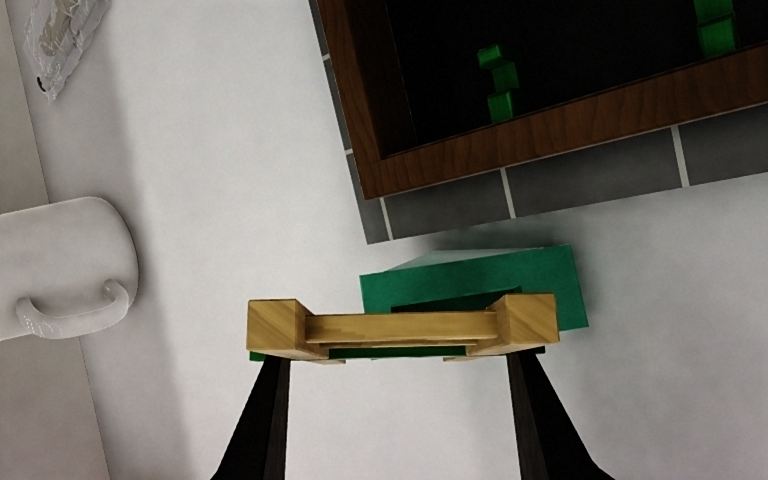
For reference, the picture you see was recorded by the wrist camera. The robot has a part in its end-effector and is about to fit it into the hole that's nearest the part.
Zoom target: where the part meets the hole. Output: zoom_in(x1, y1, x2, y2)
zoom_in(140, 50, 570, 480)
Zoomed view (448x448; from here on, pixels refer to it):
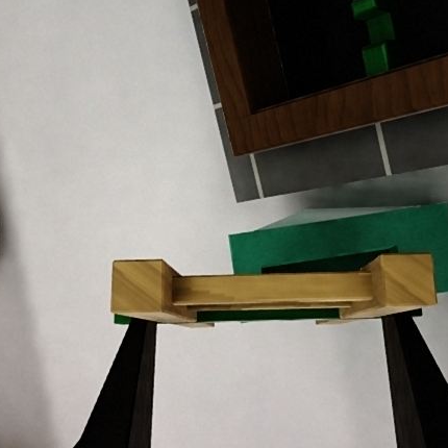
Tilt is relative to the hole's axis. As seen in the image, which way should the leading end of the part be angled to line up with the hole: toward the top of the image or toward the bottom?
top
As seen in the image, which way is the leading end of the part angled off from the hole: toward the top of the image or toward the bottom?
bottom
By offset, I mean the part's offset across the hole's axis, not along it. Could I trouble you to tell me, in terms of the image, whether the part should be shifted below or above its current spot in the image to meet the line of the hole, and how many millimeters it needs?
Above, 14.3 mm
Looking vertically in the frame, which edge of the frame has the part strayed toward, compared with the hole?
The bottom edge
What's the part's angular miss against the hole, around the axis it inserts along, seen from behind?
7 degrees clockwise
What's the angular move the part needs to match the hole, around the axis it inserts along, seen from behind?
7 degrees counterclockwise
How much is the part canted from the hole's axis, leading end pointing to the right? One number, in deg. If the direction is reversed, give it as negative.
0
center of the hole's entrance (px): (331, 267)
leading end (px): (264, 313)
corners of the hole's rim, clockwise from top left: (260, 265), (396, 244), (401, 269), (264, 289)
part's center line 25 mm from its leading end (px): (266, 309)
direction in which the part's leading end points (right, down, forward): [0.01, 0.25, 0.97]
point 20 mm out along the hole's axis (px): (339, 261)
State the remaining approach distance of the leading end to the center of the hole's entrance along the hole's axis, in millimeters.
Can't tell exactly from nearly end-on: probably 6 to 25 mm. A look from the side would settle it.
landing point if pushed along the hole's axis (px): (264, 313)
